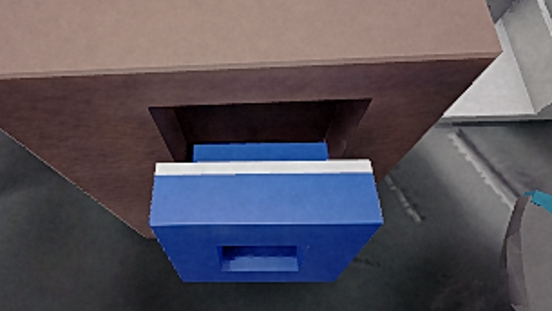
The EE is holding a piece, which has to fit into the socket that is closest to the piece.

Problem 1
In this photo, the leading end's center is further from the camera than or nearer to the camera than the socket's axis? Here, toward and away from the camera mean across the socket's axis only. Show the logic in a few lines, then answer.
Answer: Leading end at (257, 175), socket at (257, 150)
Gap along the axis ≈ 4.3 mm
Pushed straight in, it lands at (257, 161)
Its miss has a component of 11.0 px further from the camera
Scale that way ≈ 1.53 px/mm
Offset = 11.0 / 1.53 = 7.2 mm
=> further
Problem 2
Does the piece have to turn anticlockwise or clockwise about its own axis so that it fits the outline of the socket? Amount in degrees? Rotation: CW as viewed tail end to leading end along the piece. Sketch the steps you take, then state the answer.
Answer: Across its leading end, its midline runs from (200, 176) to (315, 174)
Matched to the socket, that would run from (200, 176) to (316, 174)
So it's rolled about 1° clockwise
=> 1° anticlockwise
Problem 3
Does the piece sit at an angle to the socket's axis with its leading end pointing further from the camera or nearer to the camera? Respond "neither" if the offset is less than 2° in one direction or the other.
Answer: further
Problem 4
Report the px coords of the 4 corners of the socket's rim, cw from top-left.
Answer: (146, 107), (373, 98), (329, 178), (184, 182)
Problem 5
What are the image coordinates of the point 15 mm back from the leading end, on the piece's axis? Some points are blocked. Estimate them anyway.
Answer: (259, 227)
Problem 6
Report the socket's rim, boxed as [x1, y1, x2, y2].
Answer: [146, 98, 373, 182]
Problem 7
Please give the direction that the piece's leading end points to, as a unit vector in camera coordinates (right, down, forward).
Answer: [0.00, -0.86, 0.50]
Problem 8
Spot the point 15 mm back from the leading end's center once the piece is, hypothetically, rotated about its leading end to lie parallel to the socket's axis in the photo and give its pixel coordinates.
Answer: (260, 230)
